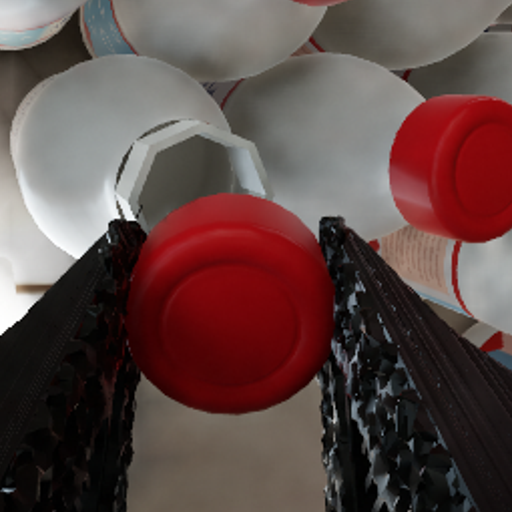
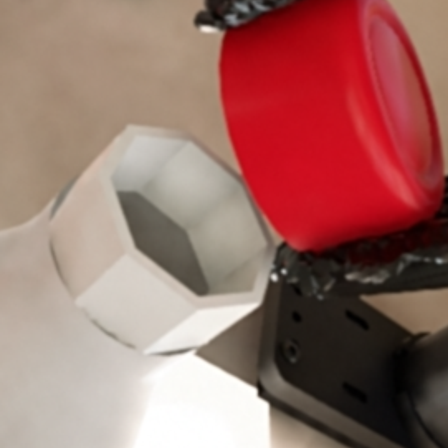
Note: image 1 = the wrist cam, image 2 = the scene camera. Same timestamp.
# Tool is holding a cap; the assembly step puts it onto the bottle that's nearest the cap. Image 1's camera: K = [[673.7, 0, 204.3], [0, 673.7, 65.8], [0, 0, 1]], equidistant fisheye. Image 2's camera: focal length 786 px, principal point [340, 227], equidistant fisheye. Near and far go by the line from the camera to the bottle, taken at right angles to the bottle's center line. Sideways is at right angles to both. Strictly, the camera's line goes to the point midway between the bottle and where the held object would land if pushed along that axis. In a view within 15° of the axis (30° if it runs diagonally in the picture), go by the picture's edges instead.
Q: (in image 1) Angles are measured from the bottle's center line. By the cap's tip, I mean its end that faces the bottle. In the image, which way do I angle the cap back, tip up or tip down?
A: Tip down
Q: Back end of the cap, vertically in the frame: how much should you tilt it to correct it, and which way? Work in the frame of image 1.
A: 7°, up
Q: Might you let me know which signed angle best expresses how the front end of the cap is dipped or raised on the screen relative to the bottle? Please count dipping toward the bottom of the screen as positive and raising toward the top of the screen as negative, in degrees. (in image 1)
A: -7°
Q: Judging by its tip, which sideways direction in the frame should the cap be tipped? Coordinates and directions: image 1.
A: Left
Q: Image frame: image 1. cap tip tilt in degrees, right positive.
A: 20
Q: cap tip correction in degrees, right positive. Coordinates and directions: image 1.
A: -20
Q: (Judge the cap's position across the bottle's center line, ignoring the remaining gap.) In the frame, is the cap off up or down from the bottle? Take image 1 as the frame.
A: down
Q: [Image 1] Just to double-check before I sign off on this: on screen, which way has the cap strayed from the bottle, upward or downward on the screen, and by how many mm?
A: Downward, 12.4 mm
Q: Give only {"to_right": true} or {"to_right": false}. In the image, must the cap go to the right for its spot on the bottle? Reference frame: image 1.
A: {"to_right": false}
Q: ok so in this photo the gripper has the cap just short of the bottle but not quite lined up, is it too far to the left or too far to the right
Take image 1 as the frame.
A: too far to the right
